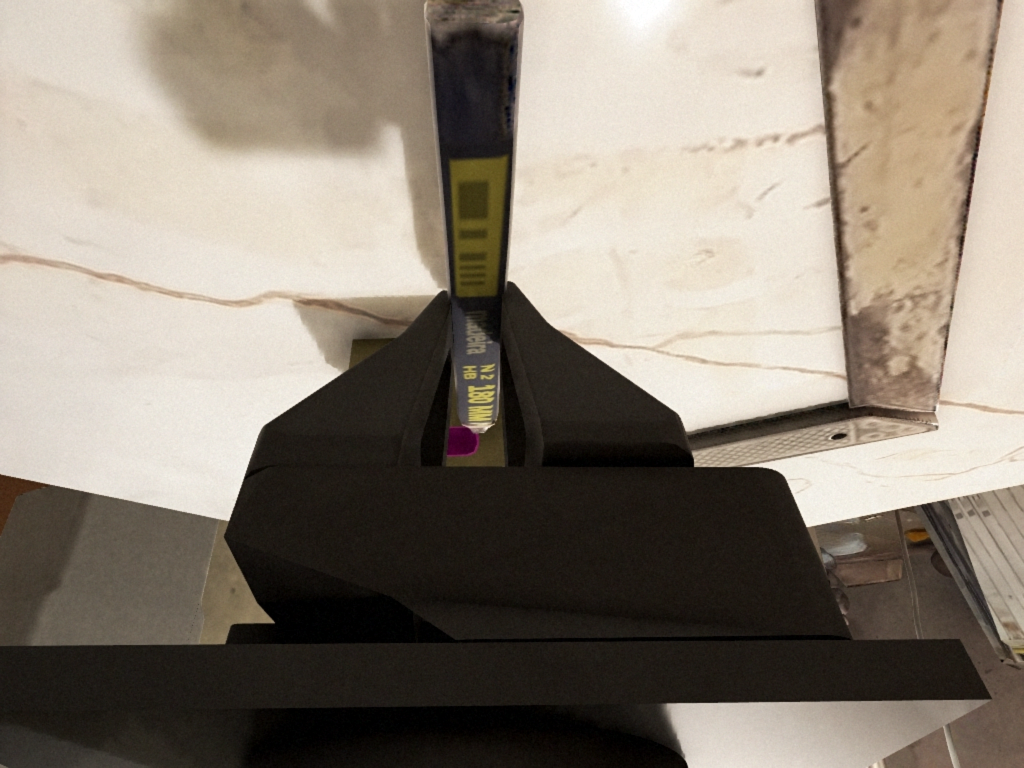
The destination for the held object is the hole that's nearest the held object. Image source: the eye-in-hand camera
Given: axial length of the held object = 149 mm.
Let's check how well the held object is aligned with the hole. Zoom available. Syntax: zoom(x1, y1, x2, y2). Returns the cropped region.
zoom(390, 330, 560, 500)
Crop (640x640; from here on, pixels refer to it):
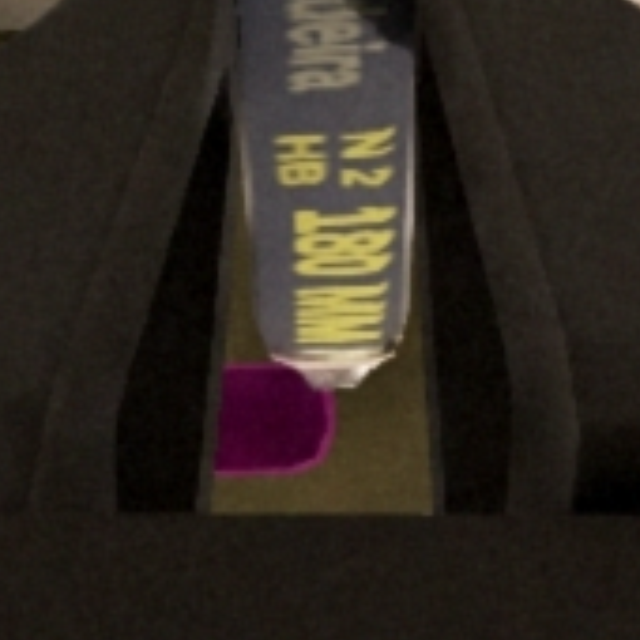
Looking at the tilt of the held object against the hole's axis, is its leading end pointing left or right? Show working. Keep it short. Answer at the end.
Leading end at (334, 382)
50 mm back along its center line: (332, 128)
If it were straight, that would be at (276, 103)
The difference has a component of 46.8 px right
At about 13.4 px/mm, that's 46.8 / 13.4 = 3.5 mm
Its back end leans asin(3.5 / 50) = 4° that way, so its leading end points left
Answer: left
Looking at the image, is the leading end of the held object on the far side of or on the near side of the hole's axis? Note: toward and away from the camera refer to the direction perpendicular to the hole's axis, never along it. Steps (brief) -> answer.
Leading end at (334, 382), hole at (243, 418)
Gap along the axis ≈ 8.2 mm
Pushed straight in, it lands at (341, 417)
Its miss has a component of 23.6 px to the near side
Scale that way ≈ 9.36 px/mm
Offset = 23.6 / 9.36 = 2.5 mm
Answer: near side
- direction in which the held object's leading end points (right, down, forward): [-0.05, 0.45, 0.89]
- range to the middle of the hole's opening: 22.3 cm
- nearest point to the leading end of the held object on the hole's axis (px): (233, 383)
